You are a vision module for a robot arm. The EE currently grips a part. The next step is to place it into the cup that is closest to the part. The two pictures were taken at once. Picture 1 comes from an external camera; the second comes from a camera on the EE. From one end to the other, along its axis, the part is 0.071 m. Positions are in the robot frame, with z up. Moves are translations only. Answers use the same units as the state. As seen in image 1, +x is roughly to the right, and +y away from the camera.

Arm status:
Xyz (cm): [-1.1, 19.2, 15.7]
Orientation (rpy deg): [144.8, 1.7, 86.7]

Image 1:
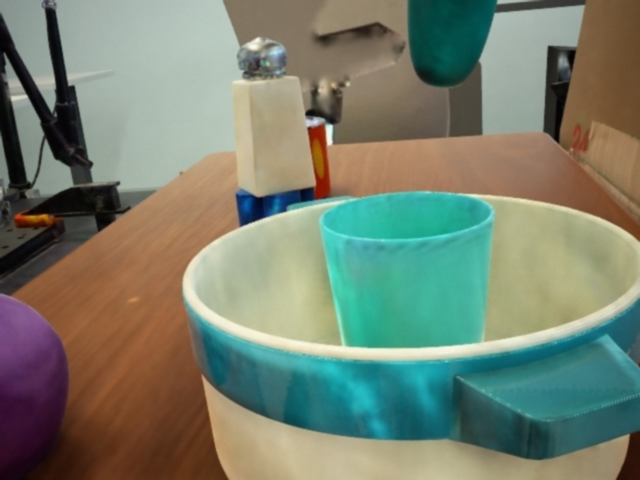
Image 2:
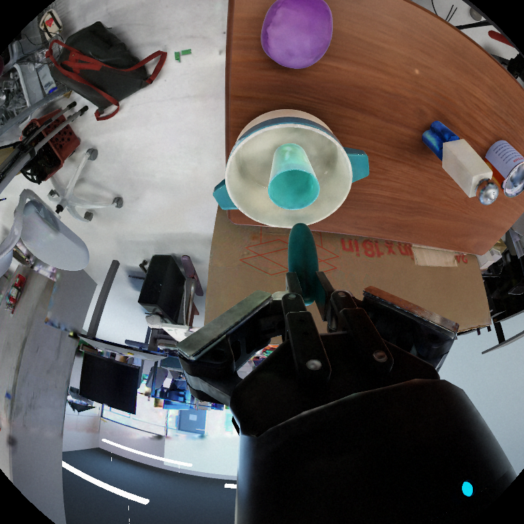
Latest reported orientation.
[144.8, 1.7, 86.7]
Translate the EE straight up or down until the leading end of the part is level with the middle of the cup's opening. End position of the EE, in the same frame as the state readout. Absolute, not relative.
[-1.1, 19.2, 12.4]
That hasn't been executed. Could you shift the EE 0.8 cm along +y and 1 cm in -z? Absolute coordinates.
[-1.1, 20.0, 14.7]
